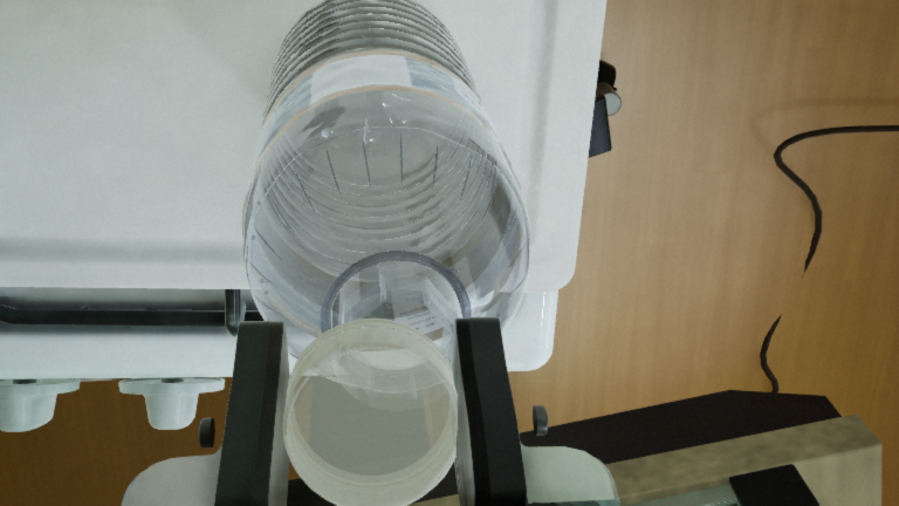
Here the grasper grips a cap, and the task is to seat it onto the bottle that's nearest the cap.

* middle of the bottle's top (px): (399, 348)
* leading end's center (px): (372, 402)
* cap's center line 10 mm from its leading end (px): (373, 422)
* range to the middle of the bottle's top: 19.1 cm

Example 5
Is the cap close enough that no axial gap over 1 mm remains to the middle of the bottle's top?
no
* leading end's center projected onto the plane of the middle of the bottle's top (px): (368, 339)

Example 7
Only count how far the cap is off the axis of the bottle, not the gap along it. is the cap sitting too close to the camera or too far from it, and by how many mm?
too close to the camera, 2.5 mm

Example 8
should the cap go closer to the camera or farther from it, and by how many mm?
farther from the camera, 2.5 mm

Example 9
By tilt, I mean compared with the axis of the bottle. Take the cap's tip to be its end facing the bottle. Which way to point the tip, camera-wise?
Toward the camera.
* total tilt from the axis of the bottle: 13°
